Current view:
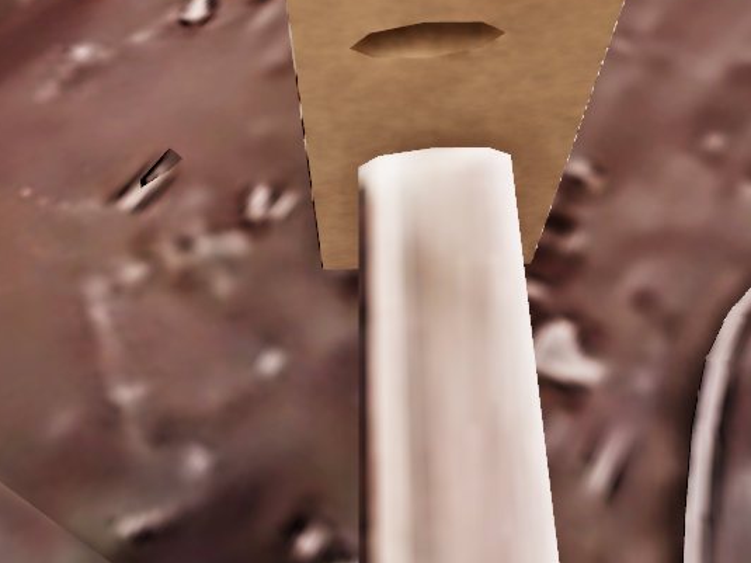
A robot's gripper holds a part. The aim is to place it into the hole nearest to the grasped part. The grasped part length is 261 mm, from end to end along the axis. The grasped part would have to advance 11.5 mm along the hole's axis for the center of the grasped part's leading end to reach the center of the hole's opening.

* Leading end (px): (434, 161)
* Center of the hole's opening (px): (427, 40)
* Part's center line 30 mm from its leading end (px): (454, 503)
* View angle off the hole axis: 50°
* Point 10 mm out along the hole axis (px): (433, 126)
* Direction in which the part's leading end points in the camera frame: [-0.05, -0.84, 0.54]
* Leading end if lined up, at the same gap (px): (434, 140)
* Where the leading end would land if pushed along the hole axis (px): (427, 62)

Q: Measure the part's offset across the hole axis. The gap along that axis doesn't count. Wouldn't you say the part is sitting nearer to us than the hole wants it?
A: No

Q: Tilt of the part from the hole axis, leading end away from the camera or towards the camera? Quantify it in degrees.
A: Away, 2°

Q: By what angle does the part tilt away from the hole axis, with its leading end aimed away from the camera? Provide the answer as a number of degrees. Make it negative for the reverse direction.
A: 2
